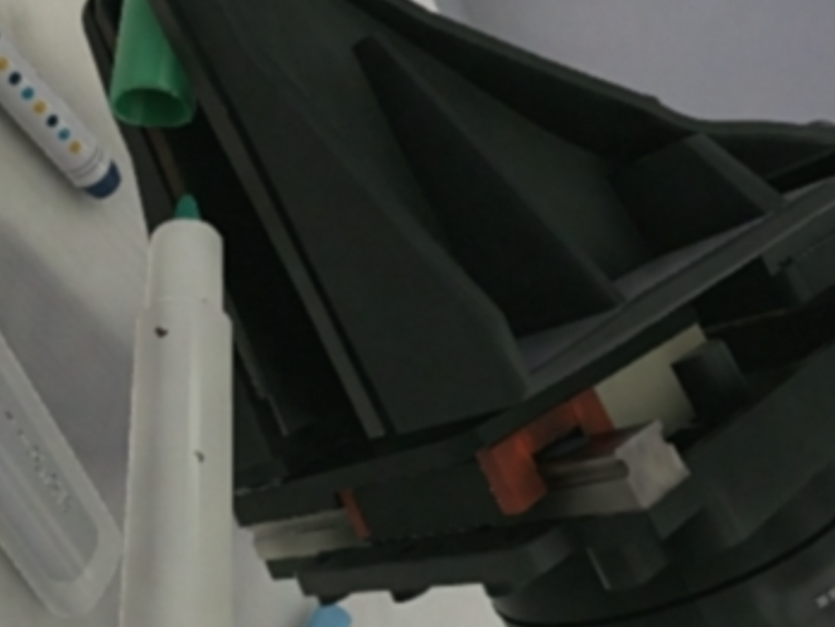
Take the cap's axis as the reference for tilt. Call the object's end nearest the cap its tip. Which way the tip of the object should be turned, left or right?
It should be turned to the right.
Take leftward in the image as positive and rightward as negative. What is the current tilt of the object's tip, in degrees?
3°
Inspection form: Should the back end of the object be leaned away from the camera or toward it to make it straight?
The back end should be leaned 7° away from the camera.
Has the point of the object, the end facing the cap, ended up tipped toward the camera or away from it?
Away from it
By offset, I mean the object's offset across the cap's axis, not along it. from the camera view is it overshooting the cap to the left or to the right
to the right
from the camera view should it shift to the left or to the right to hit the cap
to the left
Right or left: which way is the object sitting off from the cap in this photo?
right
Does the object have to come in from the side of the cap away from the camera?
Yes
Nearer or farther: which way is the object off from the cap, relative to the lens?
Farther
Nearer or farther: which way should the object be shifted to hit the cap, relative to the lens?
Nearer
